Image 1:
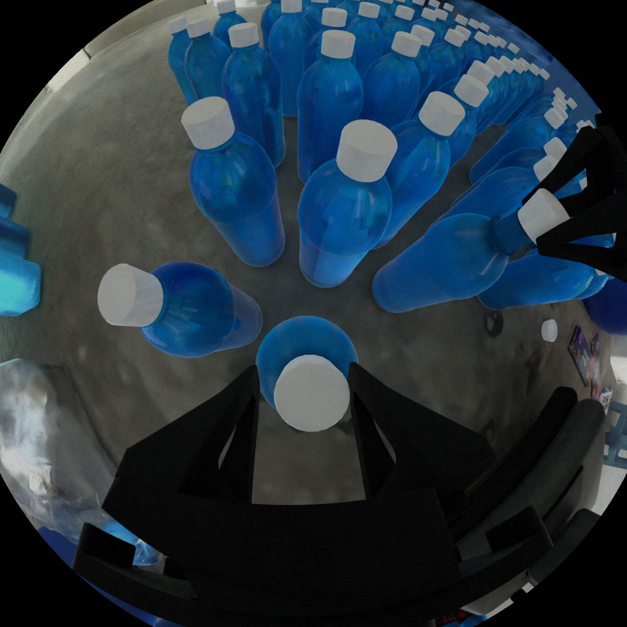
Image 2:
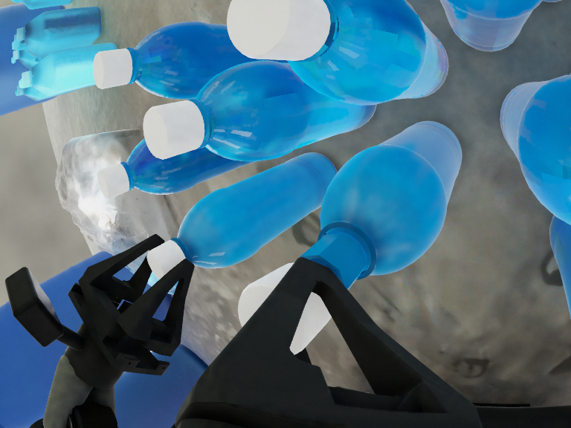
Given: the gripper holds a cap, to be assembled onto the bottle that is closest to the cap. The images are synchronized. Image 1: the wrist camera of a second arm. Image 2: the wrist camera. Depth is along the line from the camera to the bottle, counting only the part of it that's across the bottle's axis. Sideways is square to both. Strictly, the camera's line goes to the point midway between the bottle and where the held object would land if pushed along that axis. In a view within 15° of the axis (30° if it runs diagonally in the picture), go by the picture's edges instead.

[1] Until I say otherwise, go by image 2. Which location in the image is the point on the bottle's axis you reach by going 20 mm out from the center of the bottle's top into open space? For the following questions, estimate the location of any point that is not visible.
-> (290, 309)
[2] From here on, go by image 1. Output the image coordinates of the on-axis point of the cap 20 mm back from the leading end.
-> (553, 211)
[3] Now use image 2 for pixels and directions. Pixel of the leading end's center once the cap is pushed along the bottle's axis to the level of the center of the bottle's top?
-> (310, 288)
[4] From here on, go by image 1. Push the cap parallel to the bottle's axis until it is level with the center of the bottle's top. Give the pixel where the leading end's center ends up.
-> (526, 232)
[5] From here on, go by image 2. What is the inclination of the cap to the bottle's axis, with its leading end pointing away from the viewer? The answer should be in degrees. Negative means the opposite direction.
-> 15
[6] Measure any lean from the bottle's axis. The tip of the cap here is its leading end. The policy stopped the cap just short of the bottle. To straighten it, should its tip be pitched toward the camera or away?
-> Its tip should be pitched toward the camera.
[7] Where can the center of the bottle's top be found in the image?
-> (318, 280)
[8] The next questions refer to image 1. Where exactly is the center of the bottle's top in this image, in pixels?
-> (526, 223)
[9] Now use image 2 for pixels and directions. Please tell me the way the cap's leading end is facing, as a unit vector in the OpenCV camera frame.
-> [0.52, -0.15, 0.84]
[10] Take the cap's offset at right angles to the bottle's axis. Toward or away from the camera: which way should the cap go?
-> Toward the camera
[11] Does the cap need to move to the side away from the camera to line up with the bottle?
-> No
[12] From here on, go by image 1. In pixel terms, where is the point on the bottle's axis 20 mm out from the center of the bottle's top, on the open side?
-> (547, 213)
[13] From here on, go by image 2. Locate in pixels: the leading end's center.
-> (301, 297)
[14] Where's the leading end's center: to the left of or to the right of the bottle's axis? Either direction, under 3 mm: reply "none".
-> none
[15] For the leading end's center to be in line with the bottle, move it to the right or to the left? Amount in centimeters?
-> 0.0 cm
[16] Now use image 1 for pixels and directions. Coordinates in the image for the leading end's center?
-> (534, 229)
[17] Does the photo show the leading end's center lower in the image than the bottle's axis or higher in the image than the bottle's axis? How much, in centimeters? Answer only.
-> lower, 0.5 cm
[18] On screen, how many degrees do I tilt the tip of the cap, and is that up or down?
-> 14°, up
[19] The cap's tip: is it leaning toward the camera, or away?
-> toward
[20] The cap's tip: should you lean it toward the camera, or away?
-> away
